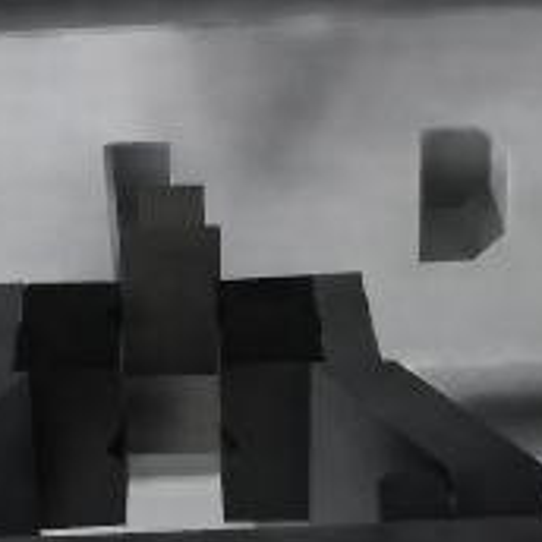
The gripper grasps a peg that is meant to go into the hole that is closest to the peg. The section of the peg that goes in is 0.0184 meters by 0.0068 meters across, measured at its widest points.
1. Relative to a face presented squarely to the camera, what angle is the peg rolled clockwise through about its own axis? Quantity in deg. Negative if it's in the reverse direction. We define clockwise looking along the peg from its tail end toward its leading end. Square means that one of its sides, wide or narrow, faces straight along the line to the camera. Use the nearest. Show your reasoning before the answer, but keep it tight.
Across its leading end, its midline runs from (142, 255) to (204, 254)
Square to the camera, that would run from (142, 255) to (204, 255)
So it's rolled about 1° counterclockwise
Final answer: -1
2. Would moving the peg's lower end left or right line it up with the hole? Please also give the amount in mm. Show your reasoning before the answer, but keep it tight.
Leading end at (173, 255), hole at (141, 214)
Gap along the axis ≈ 13.0 mm
Pushed straight in, it lands at (173, 189)
Its miss has a component of 31.9 px right
Scale that way ≈ 8.59 px/mm
Offset = 31.9 / 8.59 = 3.7 mm
Final answer: 3.7 mm left
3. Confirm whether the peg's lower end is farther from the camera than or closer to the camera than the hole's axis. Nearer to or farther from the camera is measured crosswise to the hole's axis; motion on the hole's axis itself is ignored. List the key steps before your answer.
Leading end at (173, 255), hole at (141, 214)
Gap along the axis ≈ 13.0 mm
Pushed straight in, it lands at (173, 189)
Its miss has a component of 25.1 px closer to the camera
Scale that way ≈ 7.21 px/mm
Offset = 25.1 / 7.21 = 3.5 mm
Final answer: closer
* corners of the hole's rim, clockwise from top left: (103, 144), (169, 141), (178, 280), (114, 283)
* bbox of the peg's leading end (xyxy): [140, 184, 205, 323]
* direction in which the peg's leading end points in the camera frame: [-0.03, -0.46, 0.89]
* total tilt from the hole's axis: 1 degree
